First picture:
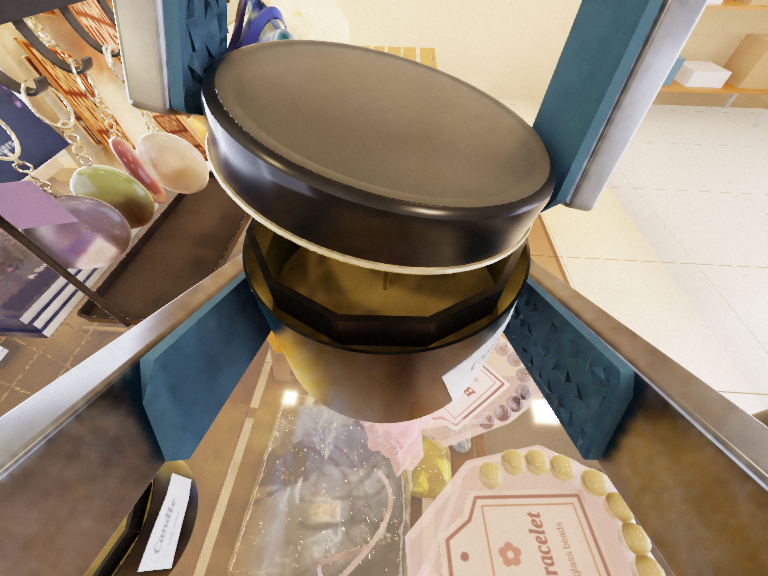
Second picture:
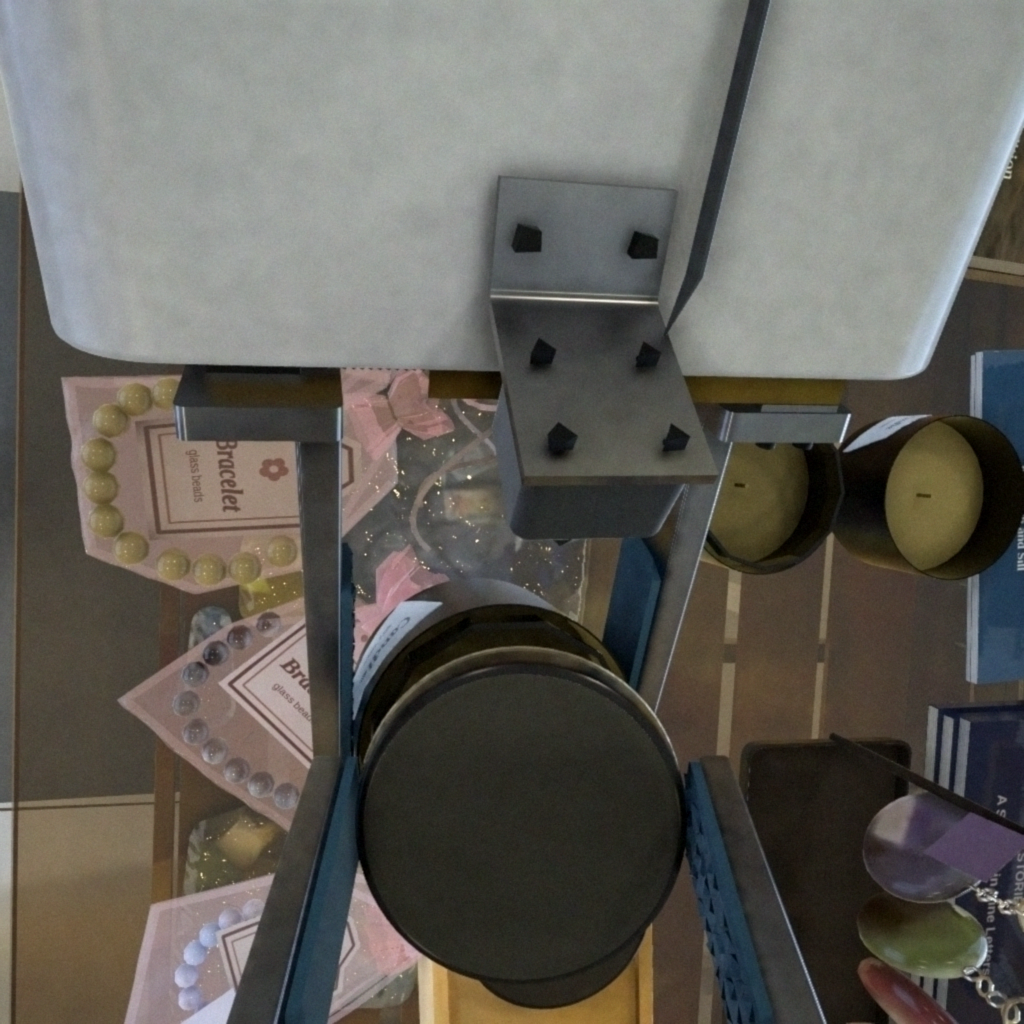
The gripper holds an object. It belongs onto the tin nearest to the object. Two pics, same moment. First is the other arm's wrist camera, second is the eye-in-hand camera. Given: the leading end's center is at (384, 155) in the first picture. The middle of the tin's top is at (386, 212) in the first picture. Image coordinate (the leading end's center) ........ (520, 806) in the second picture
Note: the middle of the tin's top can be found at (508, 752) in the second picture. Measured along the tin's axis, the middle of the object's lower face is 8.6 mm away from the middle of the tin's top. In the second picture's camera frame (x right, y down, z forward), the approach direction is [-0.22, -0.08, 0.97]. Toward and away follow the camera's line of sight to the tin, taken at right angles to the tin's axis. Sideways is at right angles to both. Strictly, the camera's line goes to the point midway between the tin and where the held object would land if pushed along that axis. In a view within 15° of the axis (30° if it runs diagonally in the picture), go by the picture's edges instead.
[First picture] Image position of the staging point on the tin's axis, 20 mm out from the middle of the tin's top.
(388, 114)
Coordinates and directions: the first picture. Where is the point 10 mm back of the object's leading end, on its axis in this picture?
(396, 106)
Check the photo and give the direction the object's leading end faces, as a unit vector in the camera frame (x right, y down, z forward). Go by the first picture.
[-0.22, 0.61, 0.76]
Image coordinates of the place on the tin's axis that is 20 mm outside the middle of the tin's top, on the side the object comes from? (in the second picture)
(531, 789)
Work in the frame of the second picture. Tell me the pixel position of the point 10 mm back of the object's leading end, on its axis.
(521, 827)
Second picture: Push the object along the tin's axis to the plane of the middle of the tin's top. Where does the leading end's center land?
(511, 789)
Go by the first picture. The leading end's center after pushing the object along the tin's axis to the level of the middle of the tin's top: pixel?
(384, 191)
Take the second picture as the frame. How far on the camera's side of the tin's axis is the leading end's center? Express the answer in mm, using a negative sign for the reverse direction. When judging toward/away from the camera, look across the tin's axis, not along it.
-7.5
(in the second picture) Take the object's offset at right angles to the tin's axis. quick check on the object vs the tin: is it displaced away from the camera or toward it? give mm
away from the camera, 7.5 mm
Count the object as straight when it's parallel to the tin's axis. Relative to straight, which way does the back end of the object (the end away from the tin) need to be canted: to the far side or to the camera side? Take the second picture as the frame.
Far side
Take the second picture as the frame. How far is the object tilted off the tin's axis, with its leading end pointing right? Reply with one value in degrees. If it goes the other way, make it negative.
11
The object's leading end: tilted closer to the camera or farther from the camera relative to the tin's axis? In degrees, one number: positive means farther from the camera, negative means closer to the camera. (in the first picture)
0
